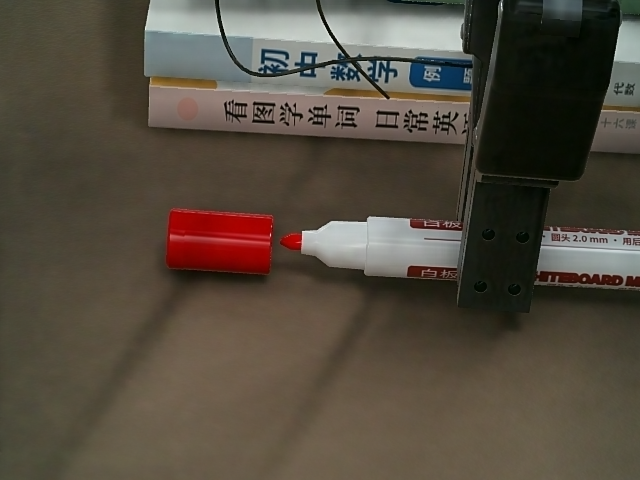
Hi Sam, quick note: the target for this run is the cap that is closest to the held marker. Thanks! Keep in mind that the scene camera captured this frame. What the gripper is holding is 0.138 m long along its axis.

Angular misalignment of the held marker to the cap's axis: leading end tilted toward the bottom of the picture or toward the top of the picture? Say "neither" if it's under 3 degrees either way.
neither
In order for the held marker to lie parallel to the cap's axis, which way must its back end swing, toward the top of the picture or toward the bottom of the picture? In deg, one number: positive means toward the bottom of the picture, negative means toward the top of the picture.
1
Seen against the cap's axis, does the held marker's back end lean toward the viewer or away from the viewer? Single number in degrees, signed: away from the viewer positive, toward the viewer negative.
-1
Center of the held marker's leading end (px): (280, 241)
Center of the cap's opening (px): (271, 245)
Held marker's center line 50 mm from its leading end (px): (458, 250)
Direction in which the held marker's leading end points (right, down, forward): [-1.00, -0.05, -0.01]
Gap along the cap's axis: 2.4 mm
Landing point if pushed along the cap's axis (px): (271, 240)
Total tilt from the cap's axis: 1 degree
